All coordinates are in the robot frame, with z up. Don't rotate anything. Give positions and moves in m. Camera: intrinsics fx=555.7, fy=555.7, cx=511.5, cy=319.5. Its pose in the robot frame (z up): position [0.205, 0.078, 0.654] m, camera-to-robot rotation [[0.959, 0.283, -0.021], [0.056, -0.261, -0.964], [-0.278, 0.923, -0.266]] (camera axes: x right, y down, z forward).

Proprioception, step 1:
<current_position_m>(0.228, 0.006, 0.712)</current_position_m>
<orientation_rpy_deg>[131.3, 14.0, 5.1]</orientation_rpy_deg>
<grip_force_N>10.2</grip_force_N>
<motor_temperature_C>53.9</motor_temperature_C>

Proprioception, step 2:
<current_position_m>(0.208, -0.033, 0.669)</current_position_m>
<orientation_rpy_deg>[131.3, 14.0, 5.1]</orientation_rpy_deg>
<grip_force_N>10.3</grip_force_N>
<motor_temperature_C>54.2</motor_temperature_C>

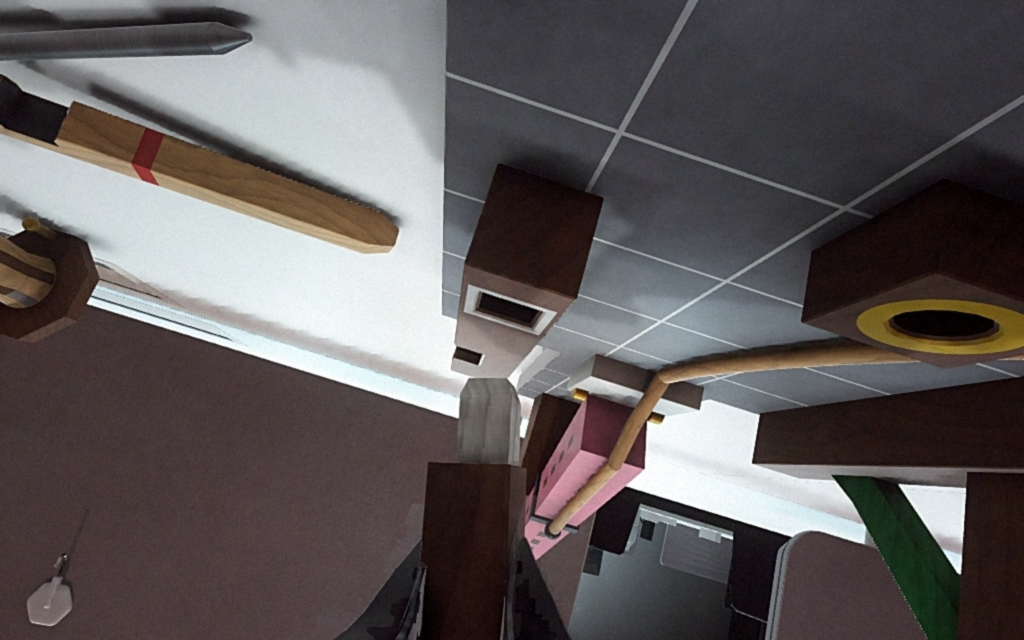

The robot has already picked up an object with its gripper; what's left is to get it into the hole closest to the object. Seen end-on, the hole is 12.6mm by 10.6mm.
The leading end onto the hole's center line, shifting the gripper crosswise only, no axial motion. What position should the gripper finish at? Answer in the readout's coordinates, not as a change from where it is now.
(0.207, -0.020, 0.669)

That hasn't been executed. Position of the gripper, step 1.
(0.228, 0.006, 0.712)
